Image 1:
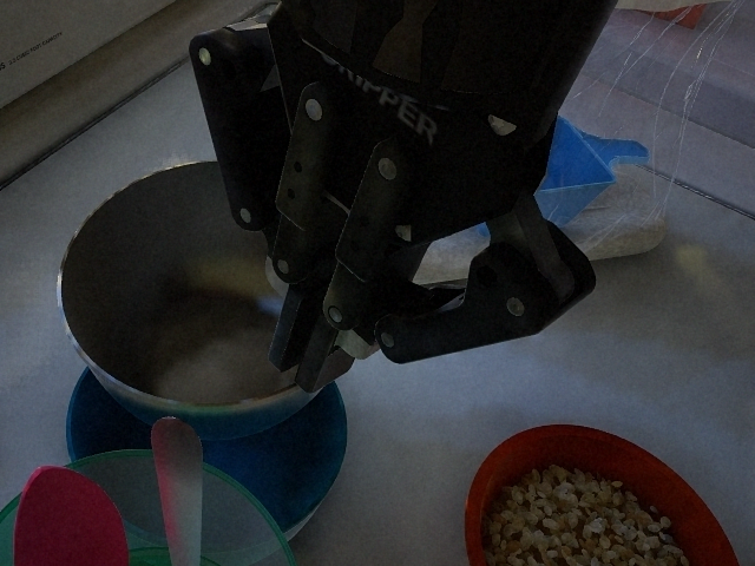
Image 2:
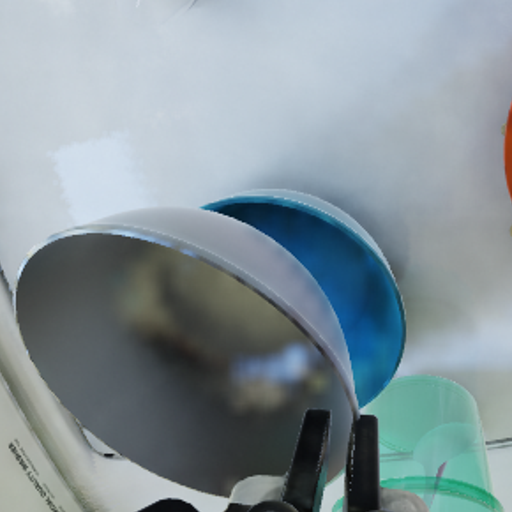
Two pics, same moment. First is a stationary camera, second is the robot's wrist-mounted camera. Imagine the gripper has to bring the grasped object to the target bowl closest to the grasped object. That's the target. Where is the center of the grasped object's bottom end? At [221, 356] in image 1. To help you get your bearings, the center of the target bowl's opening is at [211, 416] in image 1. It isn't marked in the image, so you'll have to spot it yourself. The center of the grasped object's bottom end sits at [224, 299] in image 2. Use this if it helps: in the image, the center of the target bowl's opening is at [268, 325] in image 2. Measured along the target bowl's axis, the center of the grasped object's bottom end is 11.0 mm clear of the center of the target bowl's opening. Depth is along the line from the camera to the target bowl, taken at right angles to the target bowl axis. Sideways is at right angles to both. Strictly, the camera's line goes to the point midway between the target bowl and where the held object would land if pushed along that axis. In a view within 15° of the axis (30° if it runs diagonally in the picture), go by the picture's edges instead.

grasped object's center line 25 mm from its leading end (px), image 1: [215, 317]
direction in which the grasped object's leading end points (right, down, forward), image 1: [-0.04, 0.65, 0.76]
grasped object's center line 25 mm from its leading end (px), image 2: [197, 342]
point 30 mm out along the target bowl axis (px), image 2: [248, 369]
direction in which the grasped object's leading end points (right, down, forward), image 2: [0.28, -0.45, 0.85]
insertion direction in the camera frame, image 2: [0.22, -0.32, 0.92]
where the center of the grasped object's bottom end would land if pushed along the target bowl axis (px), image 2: [232, 286]
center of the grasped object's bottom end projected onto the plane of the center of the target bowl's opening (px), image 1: [219, 373]

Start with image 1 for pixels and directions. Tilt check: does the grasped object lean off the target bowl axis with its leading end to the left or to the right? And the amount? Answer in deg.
8° right

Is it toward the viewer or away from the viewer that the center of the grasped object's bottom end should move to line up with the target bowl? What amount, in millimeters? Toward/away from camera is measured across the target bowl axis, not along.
22 mm toward

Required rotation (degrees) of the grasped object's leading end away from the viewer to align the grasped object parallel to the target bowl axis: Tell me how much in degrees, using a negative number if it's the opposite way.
-3

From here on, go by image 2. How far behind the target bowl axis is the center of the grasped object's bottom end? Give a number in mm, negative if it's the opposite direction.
-8

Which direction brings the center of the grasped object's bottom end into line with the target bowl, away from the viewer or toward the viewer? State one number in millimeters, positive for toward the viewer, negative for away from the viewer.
-8
